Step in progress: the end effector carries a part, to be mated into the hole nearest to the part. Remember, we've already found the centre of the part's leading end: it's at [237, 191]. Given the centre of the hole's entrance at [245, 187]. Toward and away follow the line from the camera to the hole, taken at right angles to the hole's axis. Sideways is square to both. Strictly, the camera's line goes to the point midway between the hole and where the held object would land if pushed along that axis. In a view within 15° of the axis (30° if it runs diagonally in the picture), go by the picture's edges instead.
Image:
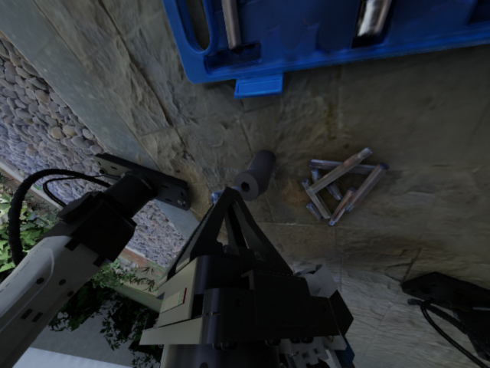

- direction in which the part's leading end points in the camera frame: [0.63, -0.18, 0.76]
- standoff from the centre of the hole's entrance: 14.0 mm
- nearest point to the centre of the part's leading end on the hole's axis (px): [237, 191]
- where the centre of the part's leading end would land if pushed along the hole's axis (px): [245, 186]
